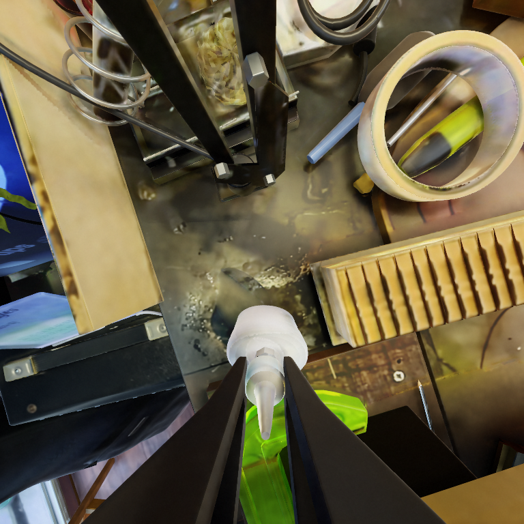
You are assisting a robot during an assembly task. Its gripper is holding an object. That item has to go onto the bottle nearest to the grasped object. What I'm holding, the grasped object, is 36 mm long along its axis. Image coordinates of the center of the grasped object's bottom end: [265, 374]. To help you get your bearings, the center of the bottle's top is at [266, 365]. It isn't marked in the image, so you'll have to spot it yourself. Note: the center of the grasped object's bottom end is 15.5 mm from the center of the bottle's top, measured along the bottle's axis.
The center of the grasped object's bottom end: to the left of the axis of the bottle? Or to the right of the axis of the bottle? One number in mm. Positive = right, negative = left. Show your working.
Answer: Leading end at [265, 374], bottle at [266, 365]
Gap along the axis ≈ 15.5 mm
Pushed straight on, it lands at [265, 359]
Its miss has a component of 1.0 px left
Scale that way ≈ 2.07 px/mm
Offset = 1.0 / 2.07 = 0.5 mm
So: -0.5
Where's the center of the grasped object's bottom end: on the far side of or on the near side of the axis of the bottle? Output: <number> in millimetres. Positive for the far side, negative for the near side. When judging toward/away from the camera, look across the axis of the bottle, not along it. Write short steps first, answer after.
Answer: Leading end at [265, 374], bottle at [266, 365]
Gap along the axis ≈ 15.5 mm
Pushed straight on, it lands at [265, 359]
Its miss has a component of 5.6 px to the near side
Scale that way ≈ 2.06 px/mm
Offset = 5.6 / 2.06 = 2.7 mm
So: -2.7
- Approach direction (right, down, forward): [0.02, -0.02, 1.00]
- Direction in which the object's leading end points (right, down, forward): [0.01, -0.05, 1.00]
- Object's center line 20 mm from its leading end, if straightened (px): [264, 401]
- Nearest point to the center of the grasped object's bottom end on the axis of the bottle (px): [266, 380]
